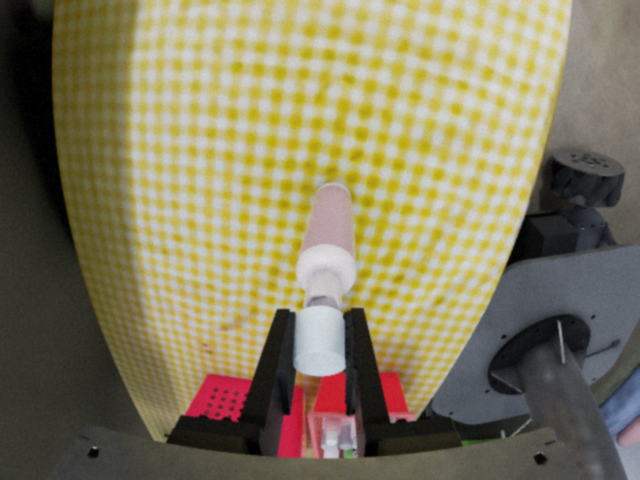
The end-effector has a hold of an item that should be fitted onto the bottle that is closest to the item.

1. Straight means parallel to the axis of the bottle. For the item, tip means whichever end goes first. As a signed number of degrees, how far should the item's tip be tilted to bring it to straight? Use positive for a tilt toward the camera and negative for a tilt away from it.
-10°
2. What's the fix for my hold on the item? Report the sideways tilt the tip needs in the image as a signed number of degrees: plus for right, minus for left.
5°
